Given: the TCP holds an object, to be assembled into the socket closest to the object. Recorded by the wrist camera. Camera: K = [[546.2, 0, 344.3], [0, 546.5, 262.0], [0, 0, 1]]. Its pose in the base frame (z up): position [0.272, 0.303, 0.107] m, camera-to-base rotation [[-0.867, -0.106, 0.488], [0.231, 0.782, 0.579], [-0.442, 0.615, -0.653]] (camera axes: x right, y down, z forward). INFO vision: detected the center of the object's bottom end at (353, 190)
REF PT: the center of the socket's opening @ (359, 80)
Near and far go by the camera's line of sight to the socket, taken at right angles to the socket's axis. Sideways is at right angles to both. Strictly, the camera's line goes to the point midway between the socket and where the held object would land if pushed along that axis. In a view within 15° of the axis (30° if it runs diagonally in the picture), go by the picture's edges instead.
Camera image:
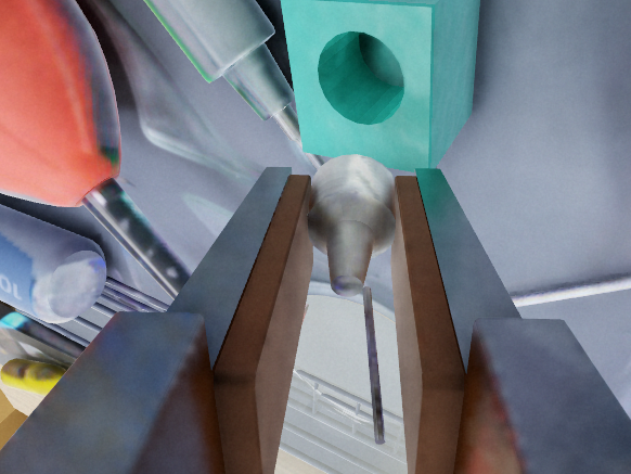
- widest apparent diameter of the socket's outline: 98 px
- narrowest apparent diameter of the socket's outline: 80 px
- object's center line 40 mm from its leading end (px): (336, 434)
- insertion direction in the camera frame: [0.44, -0.61, 0.65]
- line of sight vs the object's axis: 38 degrees
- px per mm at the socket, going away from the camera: 5.0
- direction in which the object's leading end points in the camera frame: [0.06, -0.71, 0.70]
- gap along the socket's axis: 1.93 cm
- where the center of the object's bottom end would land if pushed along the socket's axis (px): (401, 132)
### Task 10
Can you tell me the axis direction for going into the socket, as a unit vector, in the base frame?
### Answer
[0.00, 0.00, -1.00]
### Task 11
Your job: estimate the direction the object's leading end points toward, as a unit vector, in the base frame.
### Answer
[0.37, -0.13, -0.92]
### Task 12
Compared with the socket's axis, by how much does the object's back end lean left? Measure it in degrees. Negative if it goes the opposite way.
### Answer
-20
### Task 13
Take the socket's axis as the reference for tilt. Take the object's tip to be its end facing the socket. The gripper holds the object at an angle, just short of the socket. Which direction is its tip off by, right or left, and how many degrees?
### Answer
Left, 20 degrees
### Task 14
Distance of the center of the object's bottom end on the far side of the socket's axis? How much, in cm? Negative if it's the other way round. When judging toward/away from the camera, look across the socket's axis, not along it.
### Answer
0.14
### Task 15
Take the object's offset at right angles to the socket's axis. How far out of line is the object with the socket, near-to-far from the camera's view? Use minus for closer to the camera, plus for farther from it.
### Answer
+1.4 mm
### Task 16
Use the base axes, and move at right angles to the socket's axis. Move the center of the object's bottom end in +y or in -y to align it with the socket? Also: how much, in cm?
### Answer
-y, 0.96 cm
